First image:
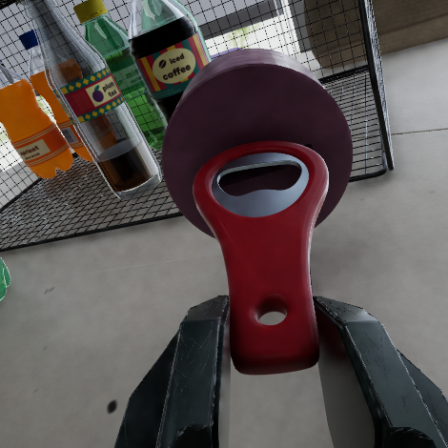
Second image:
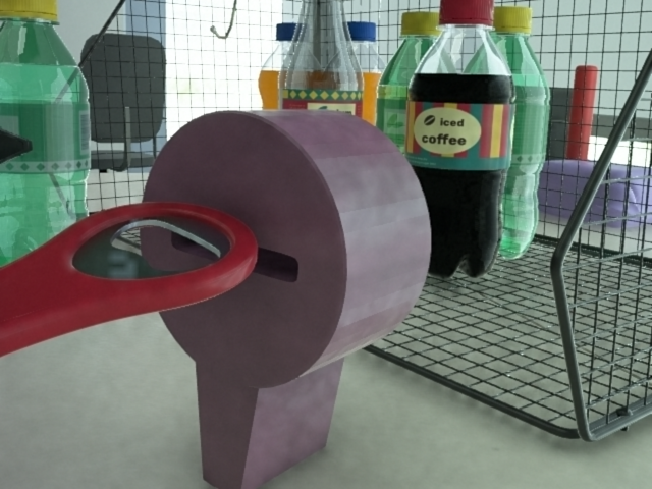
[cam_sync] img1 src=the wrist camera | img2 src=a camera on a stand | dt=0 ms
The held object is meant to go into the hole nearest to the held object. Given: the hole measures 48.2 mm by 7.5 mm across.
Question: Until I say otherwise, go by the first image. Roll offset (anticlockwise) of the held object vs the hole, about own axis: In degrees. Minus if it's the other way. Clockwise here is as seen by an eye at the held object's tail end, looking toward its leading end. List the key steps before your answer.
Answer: Across its leading end, its midline runs from (236, 149) to (277, 143)
Matched to the hole, that would run from (236, 151) to (277, 140)
So it's rolled about 8° clockwise
=> -8
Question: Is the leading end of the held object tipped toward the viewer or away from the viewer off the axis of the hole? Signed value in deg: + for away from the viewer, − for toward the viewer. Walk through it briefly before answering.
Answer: Leading end at (256, 146)
50 mm back along its center line: (264, 229)
If it were straight, that would be at (263, 202)
The difference has a component of 27.7 px away from the viewer
At about 2.99 px/mm, that's 27.7 / 2.99 = 9.3 mm
Its tail end leans asin(9.3 / 50) = 11° that way, so its leading end points toward the viewer
=> -11
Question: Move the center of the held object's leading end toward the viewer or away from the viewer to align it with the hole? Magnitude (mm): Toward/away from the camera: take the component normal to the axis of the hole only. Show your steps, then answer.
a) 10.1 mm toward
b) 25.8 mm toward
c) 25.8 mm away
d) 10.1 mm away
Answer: The first image: leading end at (256, 146), hole at (257, 167)
The second image: leading end at (230, 221), hole at (230, 252)
Let g be the gap along the axis, d the offset away from the first image's camera, and s the offset to the right in the first image
s ≈ 0.5 mm
In the first image it looks -8.2 mm out along the axis: 0.37 g + 0.93 d = -8.2
In the second image it looks -1.8 mm out along the axis: 0.71 g + 0.37 d - 0.61 s = -1.8
Solving: g = 3.1 mm, d = -10.1 mm
=> d
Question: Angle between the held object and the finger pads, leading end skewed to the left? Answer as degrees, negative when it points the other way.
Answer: 0
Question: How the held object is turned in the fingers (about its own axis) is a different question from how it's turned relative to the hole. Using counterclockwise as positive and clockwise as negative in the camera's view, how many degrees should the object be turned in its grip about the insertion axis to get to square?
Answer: -8°
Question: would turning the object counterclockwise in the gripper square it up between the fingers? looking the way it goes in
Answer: no
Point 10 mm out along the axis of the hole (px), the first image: (258, 177)
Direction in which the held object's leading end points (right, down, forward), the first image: [-0.04, -0.69, 0.72]
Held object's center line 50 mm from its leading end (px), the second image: (68, 285)
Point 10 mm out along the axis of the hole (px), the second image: (204, 258)
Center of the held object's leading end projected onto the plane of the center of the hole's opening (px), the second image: (238, 219)
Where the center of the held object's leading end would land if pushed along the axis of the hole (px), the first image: (256, 143)
